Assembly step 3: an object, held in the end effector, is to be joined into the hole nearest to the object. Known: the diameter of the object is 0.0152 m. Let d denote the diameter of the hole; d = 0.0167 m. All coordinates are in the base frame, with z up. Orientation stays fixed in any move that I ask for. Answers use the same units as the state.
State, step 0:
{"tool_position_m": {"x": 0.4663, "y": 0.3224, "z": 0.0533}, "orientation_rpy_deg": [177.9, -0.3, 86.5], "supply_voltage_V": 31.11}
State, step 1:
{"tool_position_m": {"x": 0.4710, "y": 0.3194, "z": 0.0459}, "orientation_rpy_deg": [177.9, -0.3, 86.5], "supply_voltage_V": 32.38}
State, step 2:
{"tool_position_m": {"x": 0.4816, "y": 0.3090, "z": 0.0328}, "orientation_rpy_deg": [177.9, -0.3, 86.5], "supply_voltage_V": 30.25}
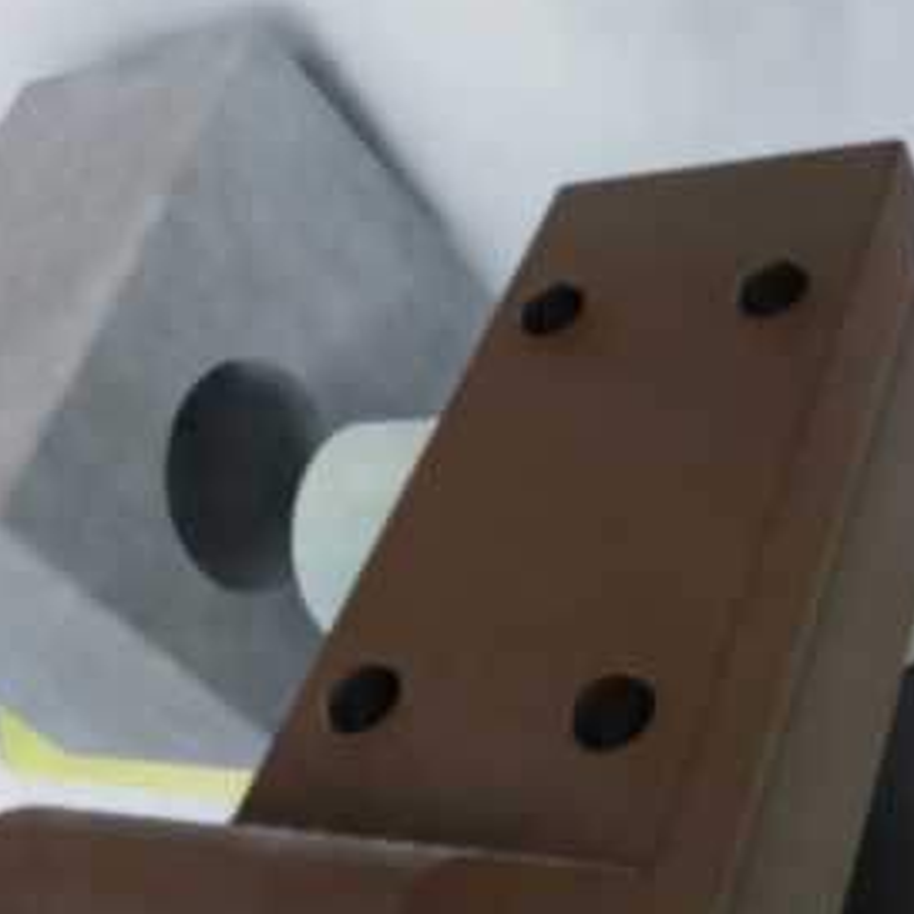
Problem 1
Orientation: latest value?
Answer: [177.9, -0.3, 86.5]
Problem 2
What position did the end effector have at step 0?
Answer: {"x": 0.4663, "y": 0.3224, "z": 0.0533}
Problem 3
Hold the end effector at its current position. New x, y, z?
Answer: {"x": 0.4816, "y": 0.3090, "z": 0.0328}
